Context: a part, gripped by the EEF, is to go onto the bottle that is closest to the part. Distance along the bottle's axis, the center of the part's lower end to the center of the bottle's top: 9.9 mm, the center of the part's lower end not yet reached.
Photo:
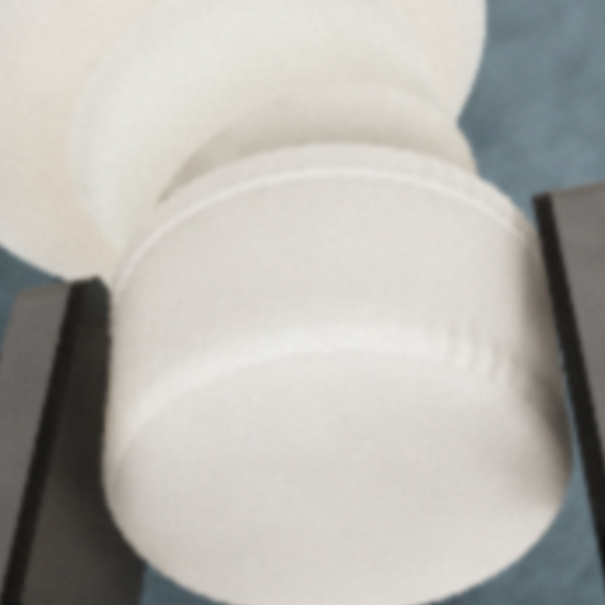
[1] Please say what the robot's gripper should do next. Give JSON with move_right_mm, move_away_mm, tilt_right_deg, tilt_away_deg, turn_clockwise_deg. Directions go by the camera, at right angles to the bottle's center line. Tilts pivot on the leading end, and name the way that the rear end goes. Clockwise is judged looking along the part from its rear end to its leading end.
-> {"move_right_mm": 1.6, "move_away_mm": 0.8, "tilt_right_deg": 19, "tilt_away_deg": 1, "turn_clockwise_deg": 0}
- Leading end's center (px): (333, 303)
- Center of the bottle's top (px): (315, 235)
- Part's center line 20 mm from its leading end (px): (340, 487)
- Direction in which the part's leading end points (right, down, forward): [-0.07, -0.66, 0.75]
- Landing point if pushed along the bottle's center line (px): (298, 237)
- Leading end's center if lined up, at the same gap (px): (351, 300)
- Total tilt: 19°
